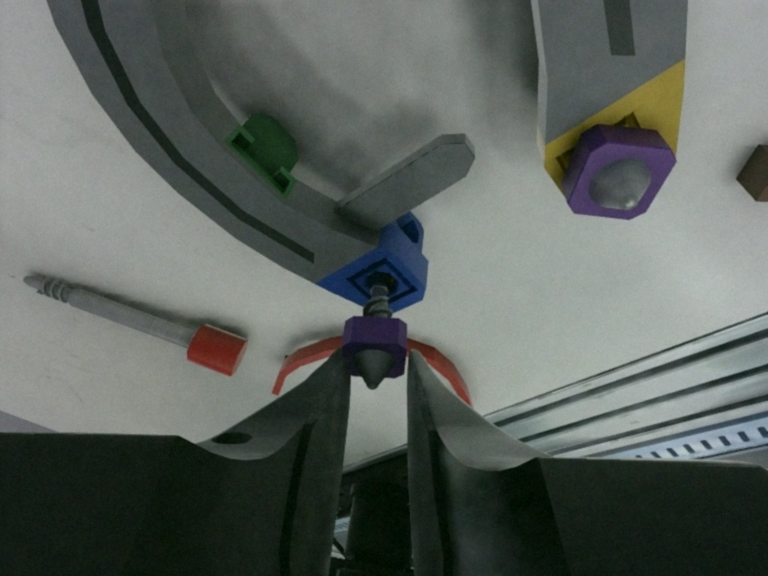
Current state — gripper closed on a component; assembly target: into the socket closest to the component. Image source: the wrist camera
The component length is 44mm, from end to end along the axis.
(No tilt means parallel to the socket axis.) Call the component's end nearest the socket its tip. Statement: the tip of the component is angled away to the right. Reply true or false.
false

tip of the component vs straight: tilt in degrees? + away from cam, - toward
-2°
